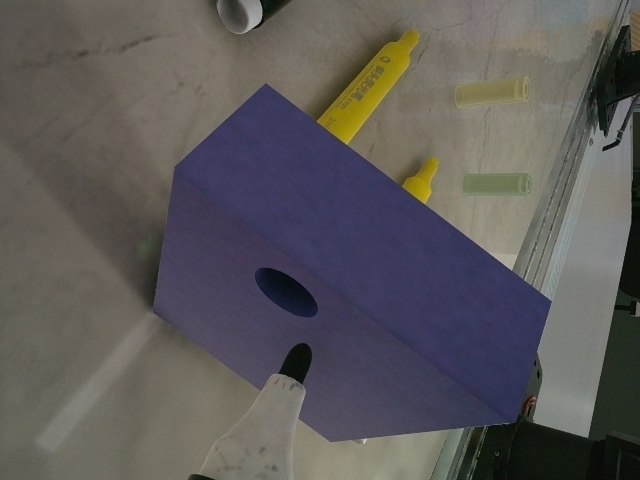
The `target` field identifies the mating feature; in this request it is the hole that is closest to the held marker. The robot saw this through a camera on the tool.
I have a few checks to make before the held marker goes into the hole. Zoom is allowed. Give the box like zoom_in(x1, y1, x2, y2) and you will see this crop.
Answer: zoom_in(160, 130, 510, 480)
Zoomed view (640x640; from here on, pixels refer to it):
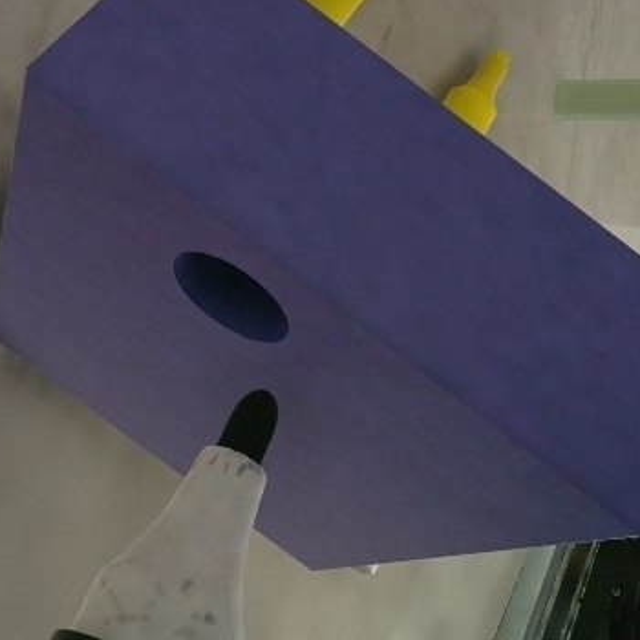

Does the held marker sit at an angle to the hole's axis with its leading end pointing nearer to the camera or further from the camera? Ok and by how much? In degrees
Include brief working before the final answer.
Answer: If it were straight, the held marker would be seen about 69° from end-on
It's seen about 66° from end-on
Its rear end leans 69 - 66 = 3° nearer to the camera, so its leading end points further from the camera
=> further, 3°

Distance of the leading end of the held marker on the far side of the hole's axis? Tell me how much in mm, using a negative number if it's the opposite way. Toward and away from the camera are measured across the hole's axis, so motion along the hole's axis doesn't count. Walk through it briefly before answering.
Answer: Leading end at (266, 391), hole at (229, 298)
Gap along the axis ≈ 4.6 mm
Pushed straight in, it lands at (290, 354)
Its miss has a component of 12.1 px further from the camera
Scale that way ≈ 4.17 px/mm
Offset = 12.1 / 4.17 = 2.9 mm
=> 2.9

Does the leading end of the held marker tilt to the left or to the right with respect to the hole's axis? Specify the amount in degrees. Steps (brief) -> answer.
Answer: Leading end at (266, 391)
20 mm back along its center line: (175, 596)
If it were straight, that would be at (146, 583)
The difference has a component of 30.8 px to the right
At about 11.99 px/mm, that's 30.8 / 11.99 = 2.6 mm
Its rear end leans asin(2.6 / 20) = 7° that way, so its leading end points to the left
=> left, 7°
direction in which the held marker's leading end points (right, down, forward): [0.36, -0.72, 0.59]
